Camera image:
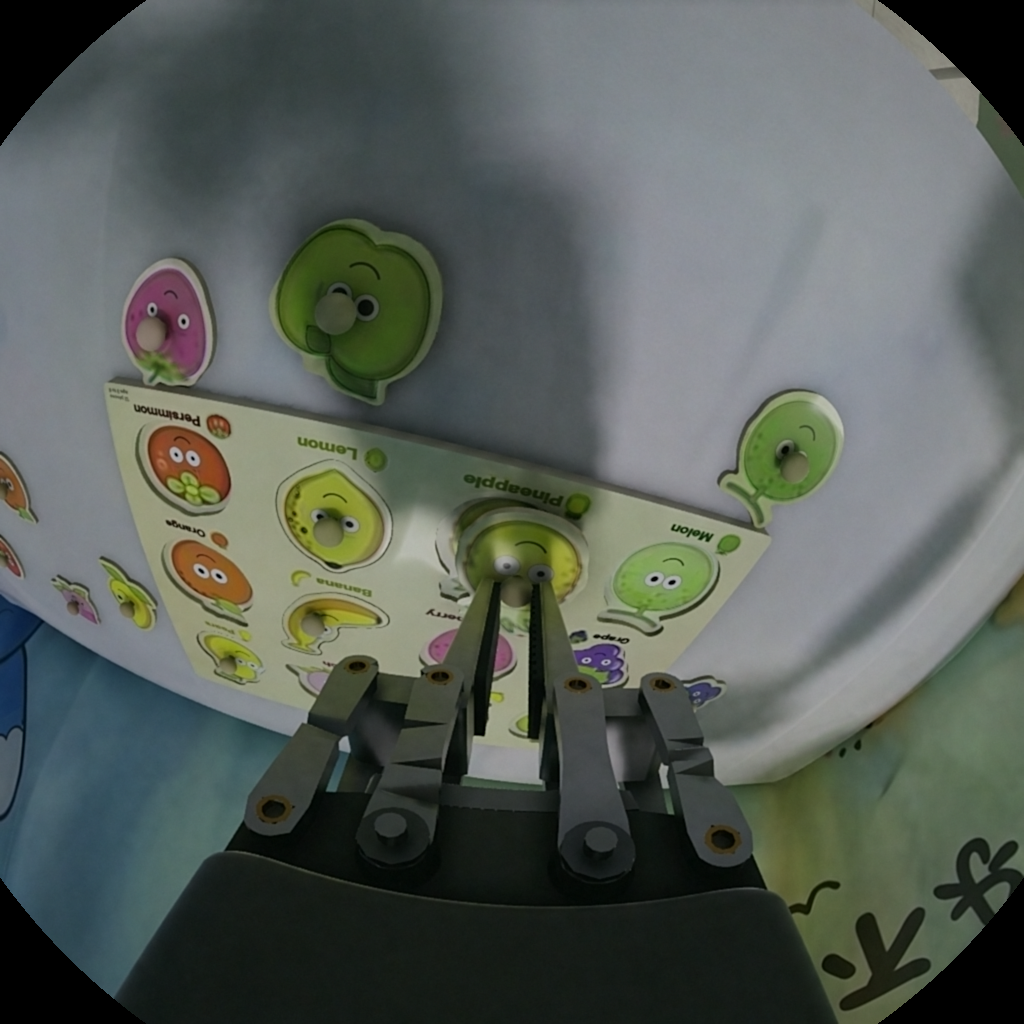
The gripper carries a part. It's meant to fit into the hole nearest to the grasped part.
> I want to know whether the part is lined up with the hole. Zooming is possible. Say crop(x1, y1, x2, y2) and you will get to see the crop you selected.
crop(350, 410, 690, 750)
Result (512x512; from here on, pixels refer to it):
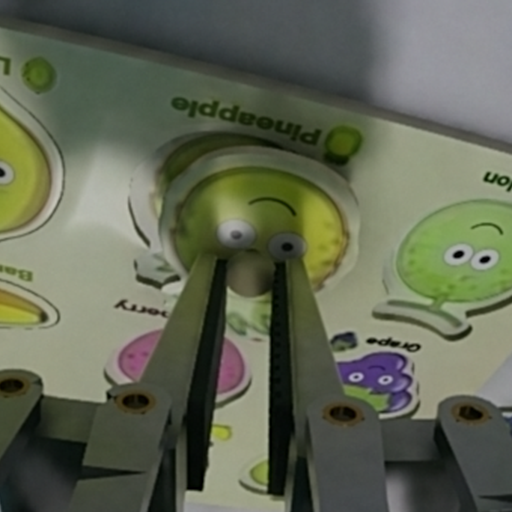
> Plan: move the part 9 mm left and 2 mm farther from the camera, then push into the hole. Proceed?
No. Swing the part's back end 4° right and 3° farther from the camera, pivoting on its leading end. Then make that move, and push it straight in.
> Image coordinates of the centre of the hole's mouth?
(219, 230)
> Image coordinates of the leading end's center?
(253, 250)
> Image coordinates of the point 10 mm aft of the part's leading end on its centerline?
(251, 278)
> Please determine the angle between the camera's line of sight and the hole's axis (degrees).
43
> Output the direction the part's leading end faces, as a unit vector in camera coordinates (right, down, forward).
[0.06, -0.55, 0.83]
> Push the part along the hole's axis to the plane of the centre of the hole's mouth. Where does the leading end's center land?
(253, 225)
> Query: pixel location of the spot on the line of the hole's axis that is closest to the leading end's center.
(218, 256)
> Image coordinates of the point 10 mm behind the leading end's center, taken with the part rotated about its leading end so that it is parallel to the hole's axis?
(254, 279)
